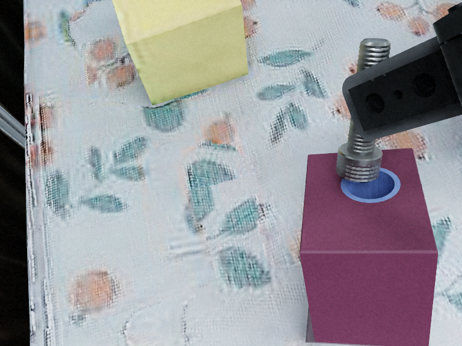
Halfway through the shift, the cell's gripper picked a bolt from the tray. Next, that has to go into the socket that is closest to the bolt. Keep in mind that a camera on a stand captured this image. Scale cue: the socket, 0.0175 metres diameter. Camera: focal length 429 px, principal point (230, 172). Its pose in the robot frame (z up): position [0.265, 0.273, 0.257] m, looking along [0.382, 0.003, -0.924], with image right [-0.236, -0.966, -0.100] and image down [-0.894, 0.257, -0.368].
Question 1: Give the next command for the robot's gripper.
Tilt the bolt's tail end 9° left and 10° to the near side, pivoting on its leading end. Move the bolt 4.6 mm right and 2.0 mm to the near side. Then push it straight in.
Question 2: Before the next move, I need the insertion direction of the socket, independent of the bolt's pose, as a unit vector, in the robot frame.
[-0.53, 0.00, -0.85]
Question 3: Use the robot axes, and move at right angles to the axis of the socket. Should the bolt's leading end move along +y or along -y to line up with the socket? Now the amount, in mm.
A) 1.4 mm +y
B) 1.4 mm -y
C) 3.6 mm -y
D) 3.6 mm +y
C
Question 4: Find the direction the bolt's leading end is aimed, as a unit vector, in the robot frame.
[-0.61, 0.21, -0.77]
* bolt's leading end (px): (356, 173)
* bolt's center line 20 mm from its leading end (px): (363, 124)
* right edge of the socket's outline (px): (394, 183)
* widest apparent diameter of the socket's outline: 49 px
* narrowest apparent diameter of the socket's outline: 29 px
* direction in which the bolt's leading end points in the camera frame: [0.02, 0.88, 0.48]
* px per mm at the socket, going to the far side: 1.7
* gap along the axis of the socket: 3.5 mm
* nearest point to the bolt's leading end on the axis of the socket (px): (369, 176)
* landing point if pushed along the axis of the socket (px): (357, 180)
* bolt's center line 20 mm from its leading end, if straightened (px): (354, 129)
